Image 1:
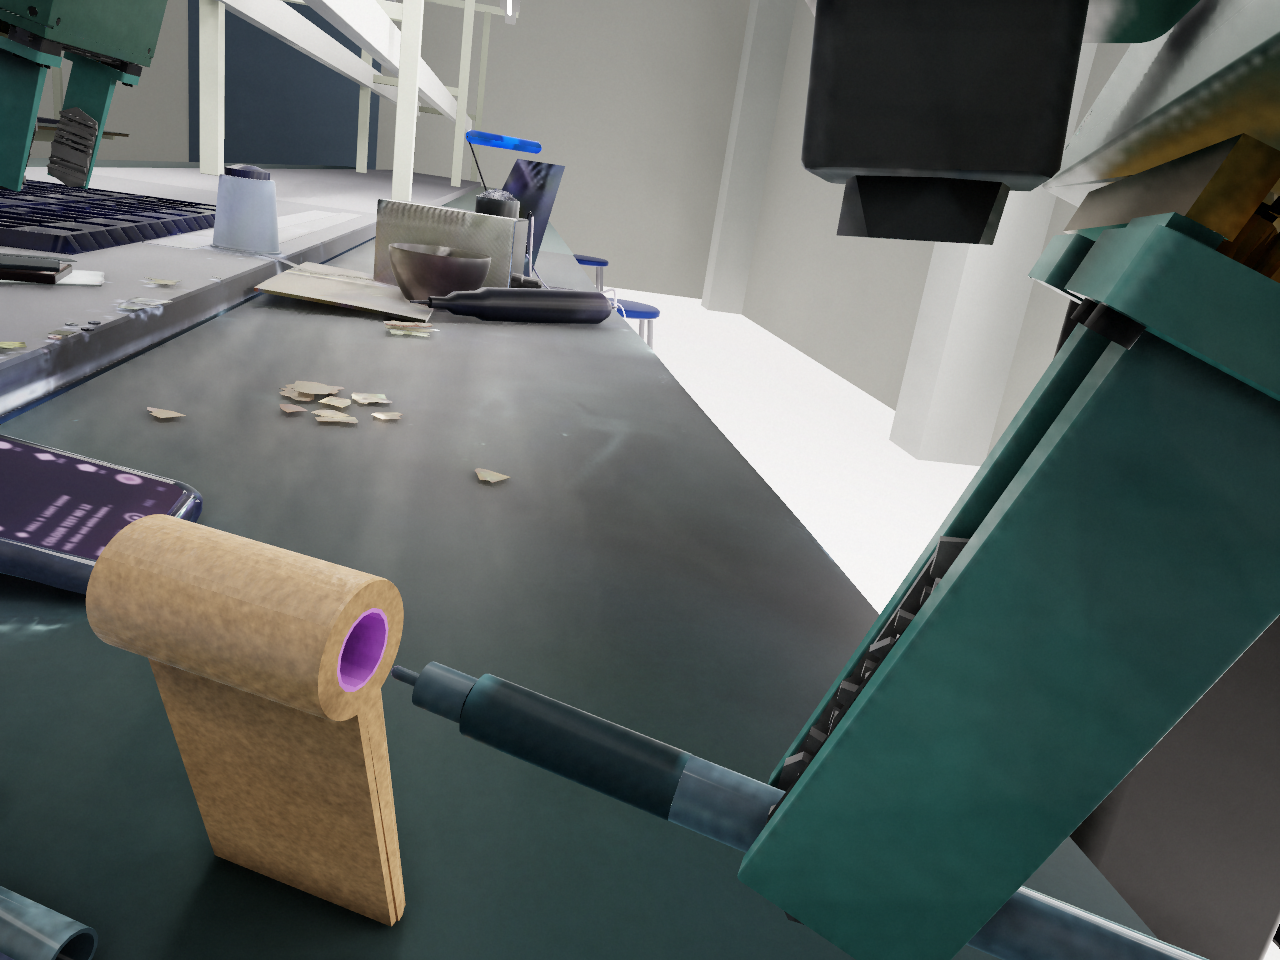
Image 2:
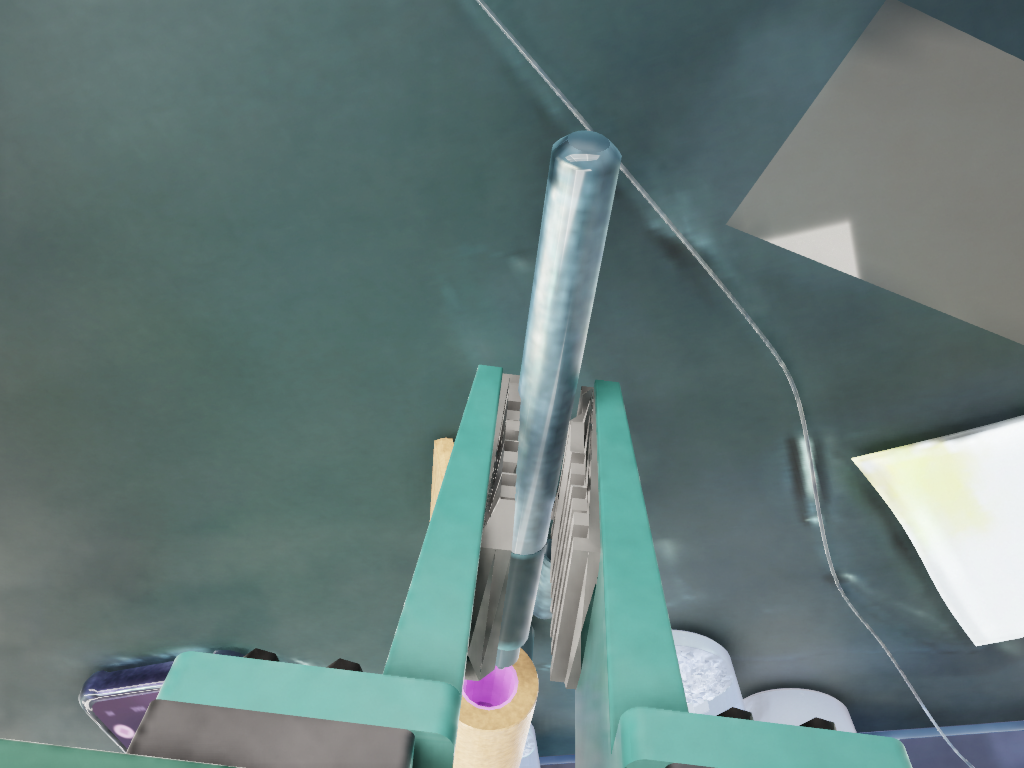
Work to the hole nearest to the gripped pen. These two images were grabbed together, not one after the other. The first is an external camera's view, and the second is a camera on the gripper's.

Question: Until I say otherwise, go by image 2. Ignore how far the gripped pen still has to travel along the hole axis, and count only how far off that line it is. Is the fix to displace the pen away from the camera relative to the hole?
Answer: No
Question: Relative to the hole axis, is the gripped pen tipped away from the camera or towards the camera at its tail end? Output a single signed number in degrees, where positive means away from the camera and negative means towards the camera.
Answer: 5
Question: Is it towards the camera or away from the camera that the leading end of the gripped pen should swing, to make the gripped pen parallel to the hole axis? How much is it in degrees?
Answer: Away, 5°
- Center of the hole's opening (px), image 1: (363, 649)
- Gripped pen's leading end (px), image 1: (392, 670)
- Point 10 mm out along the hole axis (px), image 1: (421, 668)
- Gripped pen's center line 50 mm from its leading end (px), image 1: (712, 800)
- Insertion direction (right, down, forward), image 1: [-0.94, -0.22, 0.26]
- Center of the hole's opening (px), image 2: (488, 681)
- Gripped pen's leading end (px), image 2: (500, 667)
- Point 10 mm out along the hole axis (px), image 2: (492, 660)
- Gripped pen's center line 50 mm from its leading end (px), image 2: (525, 518)
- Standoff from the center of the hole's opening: 6.3 mm
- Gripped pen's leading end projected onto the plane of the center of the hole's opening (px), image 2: (498, 680)
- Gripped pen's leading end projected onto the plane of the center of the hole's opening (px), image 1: (355, 658)
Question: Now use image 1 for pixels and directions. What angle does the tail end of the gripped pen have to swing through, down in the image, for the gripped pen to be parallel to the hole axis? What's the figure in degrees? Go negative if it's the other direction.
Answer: -4
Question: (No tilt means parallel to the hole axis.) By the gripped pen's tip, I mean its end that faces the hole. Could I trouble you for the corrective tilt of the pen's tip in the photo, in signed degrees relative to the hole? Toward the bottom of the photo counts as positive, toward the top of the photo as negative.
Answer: +4°
